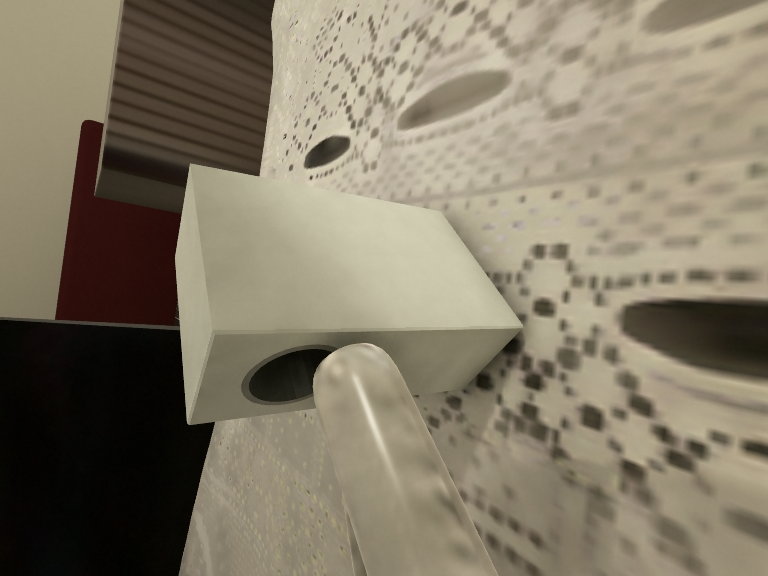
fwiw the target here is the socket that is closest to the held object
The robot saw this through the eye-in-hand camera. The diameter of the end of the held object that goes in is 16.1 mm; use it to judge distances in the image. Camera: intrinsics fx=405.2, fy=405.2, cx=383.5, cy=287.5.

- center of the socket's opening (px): [296, 376]
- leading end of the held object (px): [346, 359]
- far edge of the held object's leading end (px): [350, 375]
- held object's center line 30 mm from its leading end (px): [415, 533]
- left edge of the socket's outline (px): [250, 393]
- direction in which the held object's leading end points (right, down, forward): [-0.38, -0.73, 0.57]
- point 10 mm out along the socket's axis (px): [309, 423]
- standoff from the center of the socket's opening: 3 mm
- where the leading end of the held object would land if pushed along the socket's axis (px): [341, 344]
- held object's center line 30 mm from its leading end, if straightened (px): [410, 534]
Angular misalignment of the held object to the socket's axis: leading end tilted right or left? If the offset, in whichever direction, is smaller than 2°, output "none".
none
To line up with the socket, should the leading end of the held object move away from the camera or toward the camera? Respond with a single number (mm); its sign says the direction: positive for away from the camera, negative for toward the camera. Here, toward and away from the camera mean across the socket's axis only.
+6
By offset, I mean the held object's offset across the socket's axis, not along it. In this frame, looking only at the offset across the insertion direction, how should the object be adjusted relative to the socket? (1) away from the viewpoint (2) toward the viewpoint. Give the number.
1
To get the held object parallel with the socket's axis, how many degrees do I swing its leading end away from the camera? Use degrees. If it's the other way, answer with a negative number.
+1
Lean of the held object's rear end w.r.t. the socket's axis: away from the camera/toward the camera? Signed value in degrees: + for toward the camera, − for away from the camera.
-1
